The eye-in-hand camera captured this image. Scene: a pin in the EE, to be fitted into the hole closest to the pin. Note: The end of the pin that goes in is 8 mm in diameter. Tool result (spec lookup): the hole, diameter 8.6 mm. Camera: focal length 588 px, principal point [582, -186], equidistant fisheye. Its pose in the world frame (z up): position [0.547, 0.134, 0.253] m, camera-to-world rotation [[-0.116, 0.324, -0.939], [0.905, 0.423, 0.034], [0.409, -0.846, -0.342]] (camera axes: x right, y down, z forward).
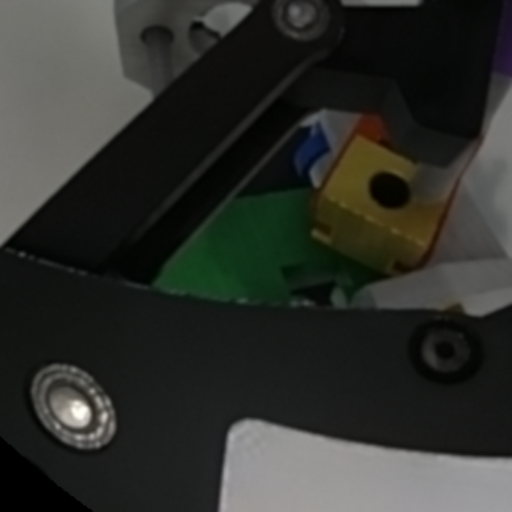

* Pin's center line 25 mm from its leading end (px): [455, 135]
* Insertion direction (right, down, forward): [-0.41, 0.85, 0.34]
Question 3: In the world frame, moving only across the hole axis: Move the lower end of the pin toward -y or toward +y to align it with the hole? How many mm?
6.8 mm -y
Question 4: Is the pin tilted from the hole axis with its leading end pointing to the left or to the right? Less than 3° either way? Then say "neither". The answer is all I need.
neither
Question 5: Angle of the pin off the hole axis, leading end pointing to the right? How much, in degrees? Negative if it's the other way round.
+0.4
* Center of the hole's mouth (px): [390, 189]
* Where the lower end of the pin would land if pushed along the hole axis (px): [420, 202]
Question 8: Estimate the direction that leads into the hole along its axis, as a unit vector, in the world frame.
[0.00, 0.00, -1.00]
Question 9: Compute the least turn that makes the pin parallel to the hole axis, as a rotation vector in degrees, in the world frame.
[-1, -1, 0]
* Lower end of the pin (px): [425, 193]
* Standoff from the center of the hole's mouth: 4.8 mm
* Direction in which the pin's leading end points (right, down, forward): [-0.40, 0.84, 0.36]
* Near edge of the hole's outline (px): [382, 204]
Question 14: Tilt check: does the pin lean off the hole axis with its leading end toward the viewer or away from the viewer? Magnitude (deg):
1.3° away
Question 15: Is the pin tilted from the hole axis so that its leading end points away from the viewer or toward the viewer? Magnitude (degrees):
1.3° away
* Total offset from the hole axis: 6.8 mm
